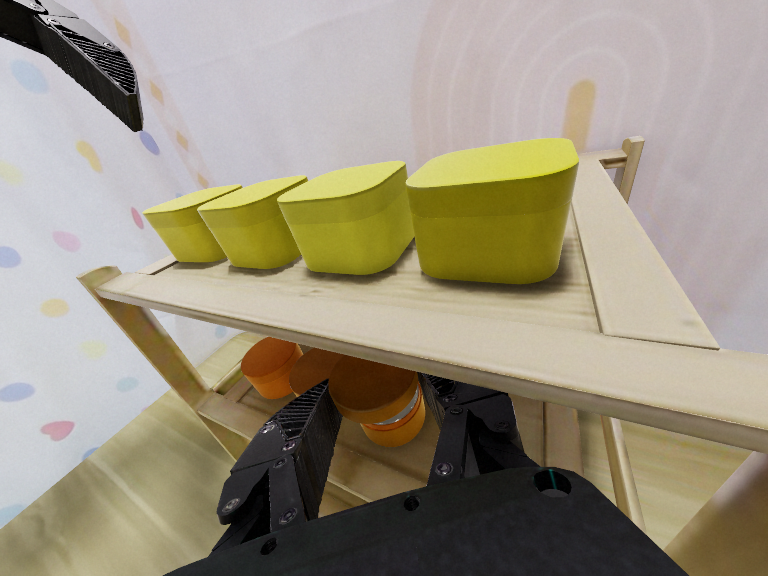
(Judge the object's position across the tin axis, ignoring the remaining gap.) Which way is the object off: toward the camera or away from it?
Toward the camera, 17 mm.

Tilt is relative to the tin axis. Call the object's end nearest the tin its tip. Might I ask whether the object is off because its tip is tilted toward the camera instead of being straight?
Yes

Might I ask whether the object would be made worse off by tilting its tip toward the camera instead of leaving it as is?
Yes

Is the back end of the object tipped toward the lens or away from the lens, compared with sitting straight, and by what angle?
Away from the lens, 4°
